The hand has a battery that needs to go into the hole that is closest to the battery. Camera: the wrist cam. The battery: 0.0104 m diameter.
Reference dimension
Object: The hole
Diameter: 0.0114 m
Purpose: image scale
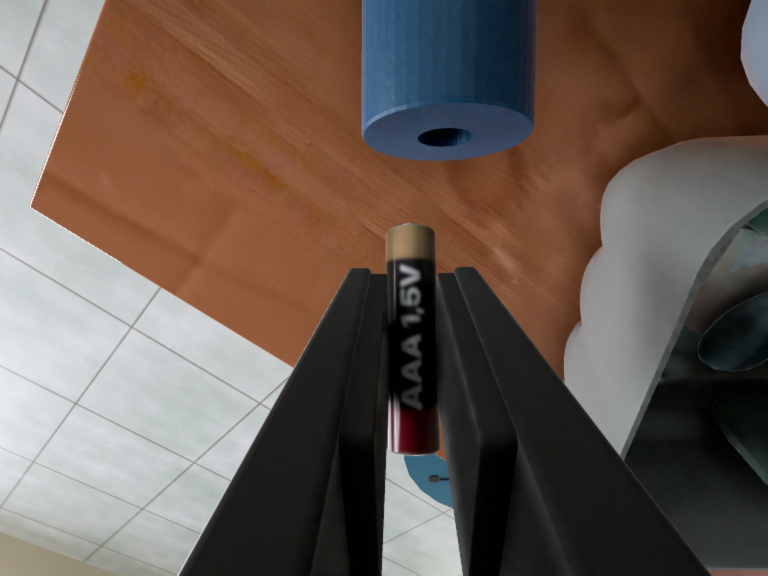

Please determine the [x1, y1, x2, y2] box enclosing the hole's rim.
[417, 128, 473, 146]
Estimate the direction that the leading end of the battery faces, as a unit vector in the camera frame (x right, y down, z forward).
[0.00, -0.99, 0.17]
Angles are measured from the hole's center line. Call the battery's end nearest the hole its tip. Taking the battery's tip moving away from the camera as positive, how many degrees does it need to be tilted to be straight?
-13°
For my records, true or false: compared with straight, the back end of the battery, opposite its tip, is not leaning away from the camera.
True
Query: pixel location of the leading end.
(410,225)
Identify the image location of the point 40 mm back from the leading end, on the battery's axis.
(412,424)
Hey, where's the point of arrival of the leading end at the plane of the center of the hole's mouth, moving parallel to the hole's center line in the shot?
(411,137)
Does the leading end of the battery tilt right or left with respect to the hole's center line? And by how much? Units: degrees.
left, 2 degrees
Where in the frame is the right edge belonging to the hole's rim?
(473,137)
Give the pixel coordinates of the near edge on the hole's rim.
(446,128)
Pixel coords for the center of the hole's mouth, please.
(445,138)
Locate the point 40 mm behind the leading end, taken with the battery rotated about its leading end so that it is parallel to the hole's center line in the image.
(408,411)
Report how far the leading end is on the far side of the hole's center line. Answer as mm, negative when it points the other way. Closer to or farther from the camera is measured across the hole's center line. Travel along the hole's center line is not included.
-0.9
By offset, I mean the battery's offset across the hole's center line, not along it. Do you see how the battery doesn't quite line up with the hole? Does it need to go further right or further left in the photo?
It needs to go further right.
